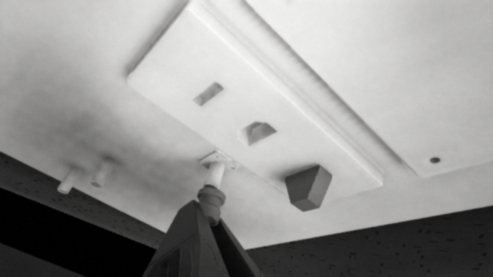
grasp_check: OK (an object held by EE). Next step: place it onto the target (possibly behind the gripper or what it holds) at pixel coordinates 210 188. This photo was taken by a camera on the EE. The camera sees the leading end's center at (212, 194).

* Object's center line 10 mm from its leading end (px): (207, 211)
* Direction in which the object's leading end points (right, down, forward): [0.18, -0.75, 0.63]
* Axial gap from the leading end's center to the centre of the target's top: 4.0 mm
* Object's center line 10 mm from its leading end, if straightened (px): (206, 211)
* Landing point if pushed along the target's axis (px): (214, 187)
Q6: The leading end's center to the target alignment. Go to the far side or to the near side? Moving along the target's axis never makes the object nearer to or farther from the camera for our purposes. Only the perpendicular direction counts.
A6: Far side
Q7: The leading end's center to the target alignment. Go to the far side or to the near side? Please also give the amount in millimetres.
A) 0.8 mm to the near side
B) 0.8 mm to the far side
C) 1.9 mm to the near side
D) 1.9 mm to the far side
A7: D
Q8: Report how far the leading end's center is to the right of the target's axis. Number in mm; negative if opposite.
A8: 2.0
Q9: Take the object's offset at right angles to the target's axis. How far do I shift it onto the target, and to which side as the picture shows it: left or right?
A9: 2.0 mm to the left
